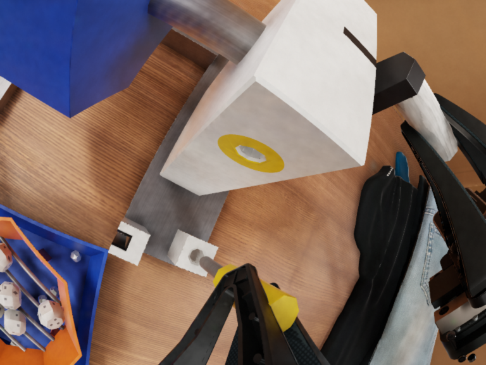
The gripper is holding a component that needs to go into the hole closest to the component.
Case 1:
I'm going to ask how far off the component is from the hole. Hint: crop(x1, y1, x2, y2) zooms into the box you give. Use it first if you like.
crop(130, 190, 230, 290)
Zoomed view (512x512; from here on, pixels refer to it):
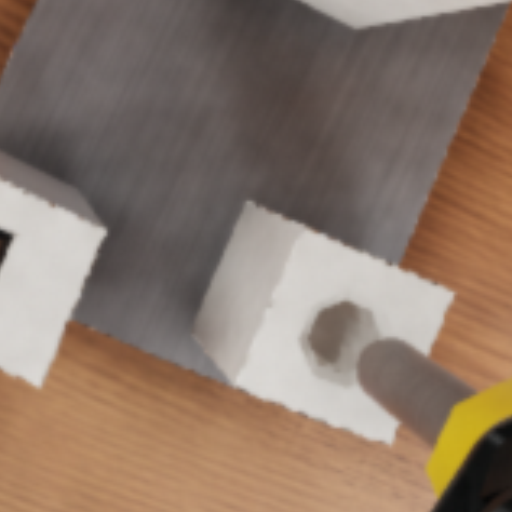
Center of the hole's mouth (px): (347, 339)
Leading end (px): (373, 358)
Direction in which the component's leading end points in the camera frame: [-0.50, 0.01, 0.87]
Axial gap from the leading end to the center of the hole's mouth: 17.7 mm
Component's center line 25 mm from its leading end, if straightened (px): (444, 405)

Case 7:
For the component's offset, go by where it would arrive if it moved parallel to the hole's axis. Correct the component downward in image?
Yes

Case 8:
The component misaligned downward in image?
No

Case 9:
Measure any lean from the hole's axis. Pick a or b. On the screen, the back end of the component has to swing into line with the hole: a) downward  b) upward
b

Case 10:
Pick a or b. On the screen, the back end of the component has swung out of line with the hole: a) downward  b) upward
a

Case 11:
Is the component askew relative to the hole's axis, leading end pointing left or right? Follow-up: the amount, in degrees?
Left, 3.6 deg
